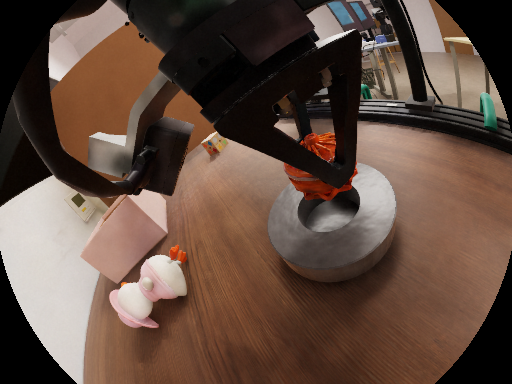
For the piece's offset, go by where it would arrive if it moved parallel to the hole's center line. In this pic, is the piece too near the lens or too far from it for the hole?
Too far

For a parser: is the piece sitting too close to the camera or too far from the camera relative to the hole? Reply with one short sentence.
It is too far from the camera.

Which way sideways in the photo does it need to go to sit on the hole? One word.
left

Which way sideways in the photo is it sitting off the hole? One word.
right
